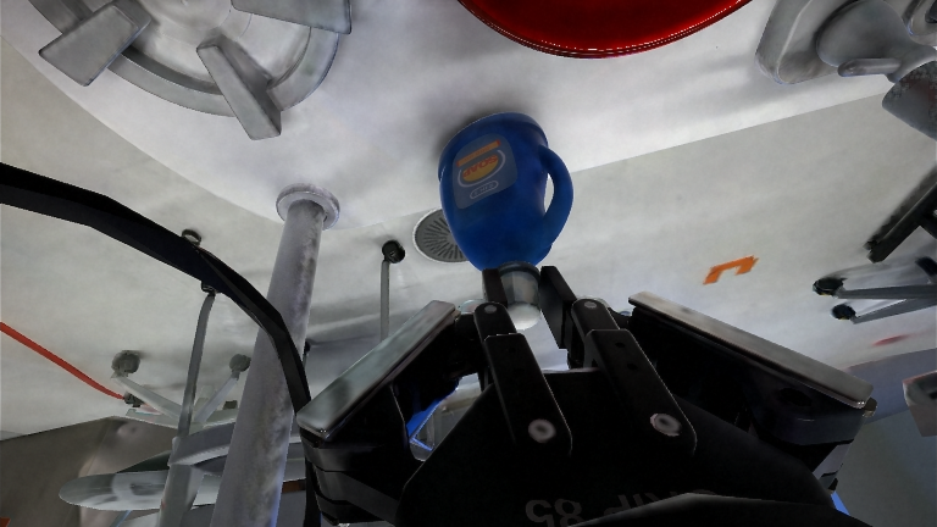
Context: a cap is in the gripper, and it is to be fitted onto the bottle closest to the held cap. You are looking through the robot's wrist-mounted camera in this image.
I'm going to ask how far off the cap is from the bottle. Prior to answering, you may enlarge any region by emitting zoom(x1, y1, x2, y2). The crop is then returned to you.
zoom(440, 220, 570, 350)
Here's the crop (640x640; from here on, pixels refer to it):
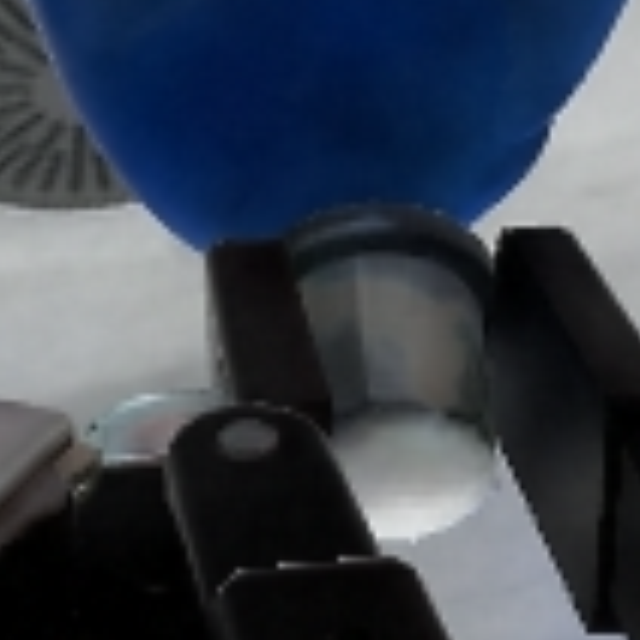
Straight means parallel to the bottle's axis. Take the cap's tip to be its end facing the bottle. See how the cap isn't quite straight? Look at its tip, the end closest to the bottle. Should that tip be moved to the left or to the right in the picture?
Left
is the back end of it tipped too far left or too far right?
left
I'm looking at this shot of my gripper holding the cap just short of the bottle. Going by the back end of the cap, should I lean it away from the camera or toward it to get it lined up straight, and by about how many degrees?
Away from the camera, 12°
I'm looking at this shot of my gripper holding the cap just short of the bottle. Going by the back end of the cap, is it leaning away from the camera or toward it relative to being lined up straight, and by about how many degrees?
Toward the camera, 12°
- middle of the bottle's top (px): (351, 217)
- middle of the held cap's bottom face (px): (369, 295)
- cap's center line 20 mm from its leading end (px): (388, 446)
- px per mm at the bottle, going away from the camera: 5.6
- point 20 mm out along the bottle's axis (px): (388, 378)
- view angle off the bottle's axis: 54°
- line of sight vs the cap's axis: 45°
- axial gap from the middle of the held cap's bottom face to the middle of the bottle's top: 10.4 mm
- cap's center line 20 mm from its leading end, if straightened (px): (409, 468)
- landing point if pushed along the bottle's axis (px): (351, 214)
